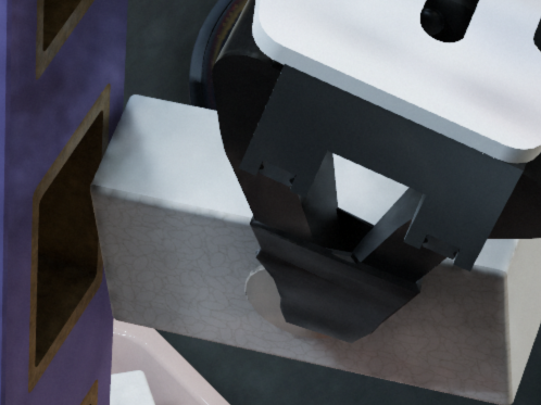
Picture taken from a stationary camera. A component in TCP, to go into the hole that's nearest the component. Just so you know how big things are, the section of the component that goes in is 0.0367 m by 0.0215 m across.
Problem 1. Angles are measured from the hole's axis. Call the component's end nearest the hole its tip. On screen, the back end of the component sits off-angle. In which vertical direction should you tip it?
Down
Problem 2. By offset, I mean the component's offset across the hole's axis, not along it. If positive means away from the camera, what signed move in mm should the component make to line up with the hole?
-12.5 mm
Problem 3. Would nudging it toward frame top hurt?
Yes
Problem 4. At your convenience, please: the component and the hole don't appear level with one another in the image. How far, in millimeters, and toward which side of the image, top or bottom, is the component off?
Toward the top, 7.9 mm
